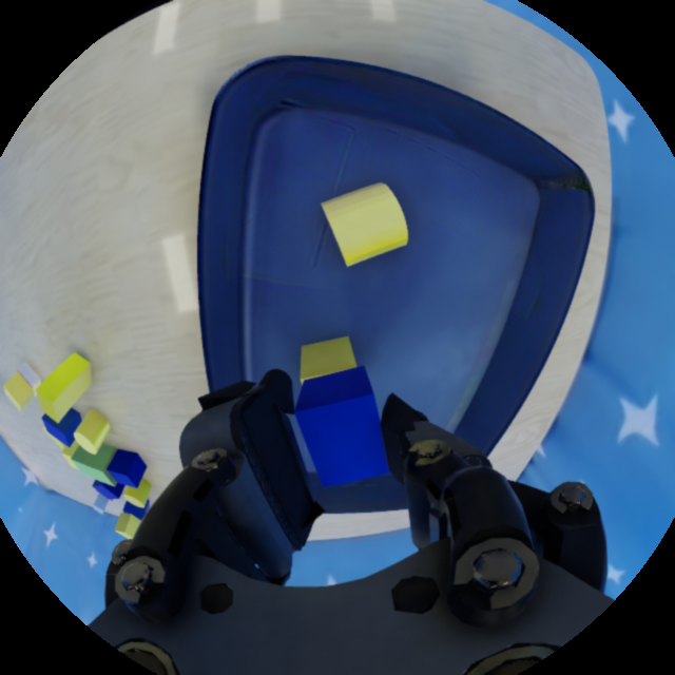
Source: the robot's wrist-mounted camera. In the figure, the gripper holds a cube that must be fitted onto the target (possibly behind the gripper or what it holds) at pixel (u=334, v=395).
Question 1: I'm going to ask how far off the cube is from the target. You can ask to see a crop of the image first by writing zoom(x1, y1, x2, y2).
zoom(260, 310, 440, 490)
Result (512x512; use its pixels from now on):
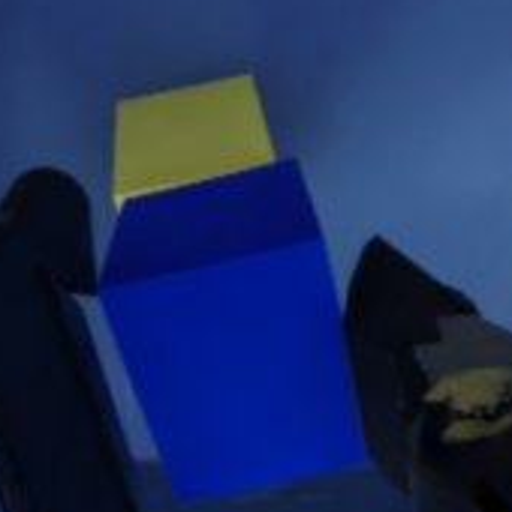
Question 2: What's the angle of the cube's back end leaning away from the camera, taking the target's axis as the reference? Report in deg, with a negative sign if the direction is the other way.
-16.3
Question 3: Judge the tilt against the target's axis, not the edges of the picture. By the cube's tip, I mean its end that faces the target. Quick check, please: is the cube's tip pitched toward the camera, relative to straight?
No
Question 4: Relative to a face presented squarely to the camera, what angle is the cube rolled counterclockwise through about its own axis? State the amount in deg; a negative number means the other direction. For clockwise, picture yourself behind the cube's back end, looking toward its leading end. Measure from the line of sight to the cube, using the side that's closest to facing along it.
10.5
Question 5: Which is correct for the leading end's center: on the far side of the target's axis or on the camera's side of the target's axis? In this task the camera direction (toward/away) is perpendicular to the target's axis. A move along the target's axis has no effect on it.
Camera's side
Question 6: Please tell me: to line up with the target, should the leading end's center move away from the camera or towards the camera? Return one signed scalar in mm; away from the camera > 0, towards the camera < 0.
2.4
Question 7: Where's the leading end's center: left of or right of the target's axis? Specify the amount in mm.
3.4 mm right
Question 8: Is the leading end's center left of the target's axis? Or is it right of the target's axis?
Right
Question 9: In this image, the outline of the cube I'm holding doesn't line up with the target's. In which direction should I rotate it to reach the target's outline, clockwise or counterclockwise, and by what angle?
Clockwise, 2.3°.
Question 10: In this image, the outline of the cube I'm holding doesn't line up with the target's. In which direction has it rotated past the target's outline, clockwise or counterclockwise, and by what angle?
Counterclockwise, 2.3°.
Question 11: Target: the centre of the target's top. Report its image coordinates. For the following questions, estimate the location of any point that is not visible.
(211, 243)
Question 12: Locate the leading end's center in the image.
(237, 278)
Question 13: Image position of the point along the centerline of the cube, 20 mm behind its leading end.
(242, 344)
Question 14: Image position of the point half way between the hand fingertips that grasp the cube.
(240, 325)
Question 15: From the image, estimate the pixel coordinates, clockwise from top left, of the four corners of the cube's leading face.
(123, 198), (296, 156), (340, 347), (185, 382)
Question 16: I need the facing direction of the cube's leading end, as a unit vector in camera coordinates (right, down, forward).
[-0.01, -0.20, 0.98]
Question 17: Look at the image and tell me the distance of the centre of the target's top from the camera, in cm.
13.2 cm
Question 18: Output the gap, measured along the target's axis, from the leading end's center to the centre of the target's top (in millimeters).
12.3
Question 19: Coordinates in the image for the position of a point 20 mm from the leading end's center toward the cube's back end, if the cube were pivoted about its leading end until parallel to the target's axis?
(251, 373)
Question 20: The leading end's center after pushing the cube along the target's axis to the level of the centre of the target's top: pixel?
(230, 230)
